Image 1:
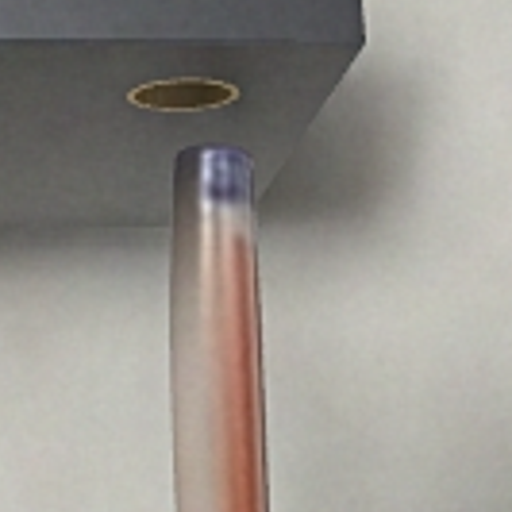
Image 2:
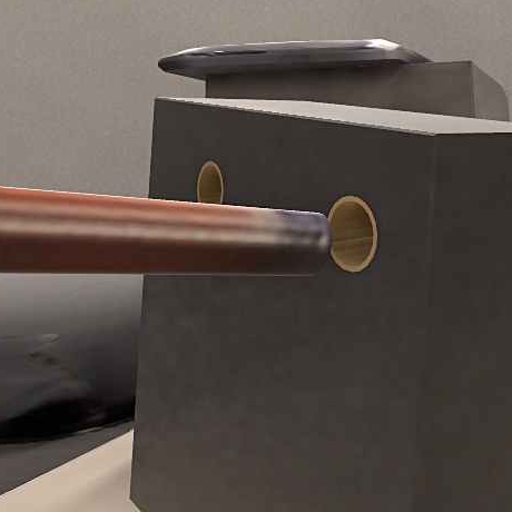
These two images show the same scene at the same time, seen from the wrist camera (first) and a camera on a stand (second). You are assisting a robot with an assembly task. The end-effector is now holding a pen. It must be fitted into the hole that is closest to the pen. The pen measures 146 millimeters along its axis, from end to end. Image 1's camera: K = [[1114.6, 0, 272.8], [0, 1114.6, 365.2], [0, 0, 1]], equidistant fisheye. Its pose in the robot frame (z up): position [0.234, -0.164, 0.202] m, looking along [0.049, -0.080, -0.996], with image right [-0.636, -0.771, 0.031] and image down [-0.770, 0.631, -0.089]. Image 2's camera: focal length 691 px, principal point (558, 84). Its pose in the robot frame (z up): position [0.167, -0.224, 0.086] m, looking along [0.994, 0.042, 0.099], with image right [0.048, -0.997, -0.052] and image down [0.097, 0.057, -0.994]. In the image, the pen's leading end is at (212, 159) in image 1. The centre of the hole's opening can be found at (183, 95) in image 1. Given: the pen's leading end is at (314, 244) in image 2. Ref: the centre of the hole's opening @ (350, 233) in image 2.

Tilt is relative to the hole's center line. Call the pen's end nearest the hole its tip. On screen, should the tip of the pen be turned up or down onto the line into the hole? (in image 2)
up
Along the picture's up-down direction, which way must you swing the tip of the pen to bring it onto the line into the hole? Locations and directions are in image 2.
Upward
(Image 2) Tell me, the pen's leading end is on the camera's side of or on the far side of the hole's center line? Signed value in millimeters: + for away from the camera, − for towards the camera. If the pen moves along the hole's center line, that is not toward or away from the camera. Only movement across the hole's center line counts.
-3.2
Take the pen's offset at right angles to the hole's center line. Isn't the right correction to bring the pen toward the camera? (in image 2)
No
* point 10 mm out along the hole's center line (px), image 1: (185, 175)
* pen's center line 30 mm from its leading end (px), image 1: (220, 408)
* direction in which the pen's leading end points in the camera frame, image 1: [-0.04, -0.97, 0.26]
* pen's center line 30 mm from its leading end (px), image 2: (63, 232)
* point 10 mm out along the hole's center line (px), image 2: (288, 242)
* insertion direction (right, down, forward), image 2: [0.64, 0.04, 0.77]
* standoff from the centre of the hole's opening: 8.0 mm
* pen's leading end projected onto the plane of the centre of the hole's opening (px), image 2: (363, 236)
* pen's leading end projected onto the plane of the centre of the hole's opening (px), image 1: (210, 95)
